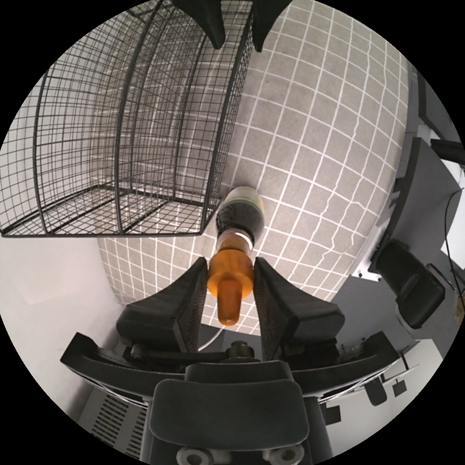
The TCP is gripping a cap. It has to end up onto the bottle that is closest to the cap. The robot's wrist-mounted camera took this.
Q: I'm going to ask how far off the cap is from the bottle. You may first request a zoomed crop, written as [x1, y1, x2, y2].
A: [170, 210, 290, 330]
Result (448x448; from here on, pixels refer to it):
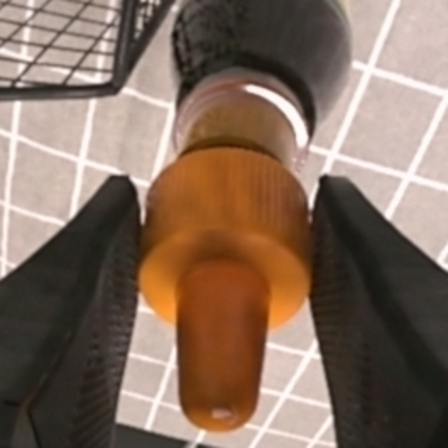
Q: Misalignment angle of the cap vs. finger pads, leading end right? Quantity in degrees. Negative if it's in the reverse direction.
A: 2.6
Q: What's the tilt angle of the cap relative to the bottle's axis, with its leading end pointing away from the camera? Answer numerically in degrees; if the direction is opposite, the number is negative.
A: -3.0
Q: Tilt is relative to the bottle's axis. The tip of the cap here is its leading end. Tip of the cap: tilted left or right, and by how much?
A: Left by 6.1°
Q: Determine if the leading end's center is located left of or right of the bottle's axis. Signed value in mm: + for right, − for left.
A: 1
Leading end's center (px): [227, 213]
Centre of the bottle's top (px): [229, 188]
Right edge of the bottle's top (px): [290, 201]
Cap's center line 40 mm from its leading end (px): [217, 391]
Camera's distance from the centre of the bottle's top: 12.9 cm
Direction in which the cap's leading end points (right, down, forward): [0.03, -0.51, 0.86]
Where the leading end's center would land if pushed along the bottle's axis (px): [232, 188]
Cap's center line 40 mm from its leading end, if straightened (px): [190, 378]
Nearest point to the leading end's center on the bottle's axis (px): [224, 213]
